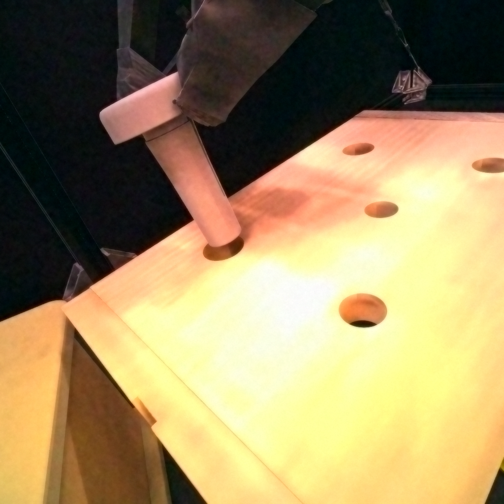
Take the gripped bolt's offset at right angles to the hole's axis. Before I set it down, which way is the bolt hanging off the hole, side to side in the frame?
Right

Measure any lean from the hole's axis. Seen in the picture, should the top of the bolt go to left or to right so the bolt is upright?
right

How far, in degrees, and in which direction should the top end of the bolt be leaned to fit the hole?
9° to the right

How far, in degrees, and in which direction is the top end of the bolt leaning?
9° to the left

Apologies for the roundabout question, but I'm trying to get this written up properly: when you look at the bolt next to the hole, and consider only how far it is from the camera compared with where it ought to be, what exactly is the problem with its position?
It's too far from the camera

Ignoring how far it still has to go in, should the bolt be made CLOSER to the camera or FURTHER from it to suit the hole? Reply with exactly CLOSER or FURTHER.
CLOSER

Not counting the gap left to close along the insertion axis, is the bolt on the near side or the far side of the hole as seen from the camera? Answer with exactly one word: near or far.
far

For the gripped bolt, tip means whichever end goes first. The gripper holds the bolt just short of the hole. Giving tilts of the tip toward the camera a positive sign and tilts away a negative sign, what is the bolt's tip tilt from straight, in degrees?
+8°
